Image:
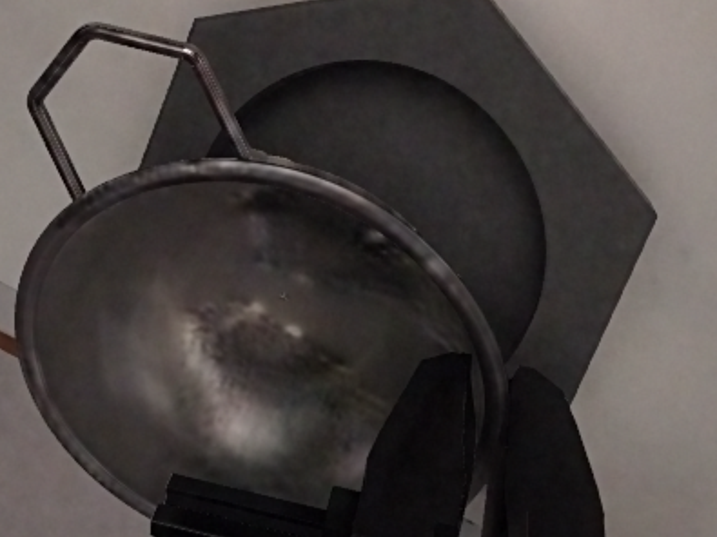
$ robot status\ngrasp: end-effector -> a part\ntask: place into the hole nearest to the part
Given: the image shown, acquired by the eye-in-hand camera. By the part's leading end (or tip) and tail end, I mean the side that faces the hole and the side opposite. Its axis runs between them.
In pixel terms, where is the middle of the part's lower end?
[285, 295]
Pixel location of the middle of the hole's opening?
[358, 243]
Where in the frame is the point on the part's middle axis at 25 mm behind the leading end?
[255, 370]
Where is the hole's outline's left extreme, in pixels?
[187, 235]
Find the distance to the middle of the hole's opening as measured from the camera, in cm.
23.5 cm
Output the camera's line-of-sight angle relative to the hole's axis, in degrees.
16°
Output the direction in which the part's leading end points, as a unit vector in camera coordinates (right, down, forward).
[0.20, -0.44, 0.88]
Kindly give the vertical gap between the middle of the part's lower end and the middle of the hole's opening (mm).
22 mm
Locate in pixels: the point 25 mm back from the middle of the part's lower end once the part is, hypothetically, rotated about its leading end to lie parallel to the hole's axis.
[247, 324]
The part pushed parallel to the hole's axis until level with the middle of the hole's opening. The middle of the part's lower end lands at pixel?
[311, 275]
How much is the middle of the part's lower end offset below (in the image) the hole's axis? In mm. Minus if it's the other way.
+8
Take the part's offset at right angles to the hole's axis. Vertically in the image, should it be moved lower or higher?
Higher
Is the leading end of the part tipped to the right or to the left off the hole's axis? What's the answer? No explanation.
Left
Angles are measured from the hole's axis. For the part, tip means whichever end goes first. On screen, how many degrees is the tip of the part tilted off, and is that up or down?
23°, up
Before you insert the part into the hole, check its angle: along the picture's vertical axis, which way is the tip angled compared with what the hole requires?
Up
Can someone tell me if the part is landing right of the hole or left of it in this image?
It's landing left of it.
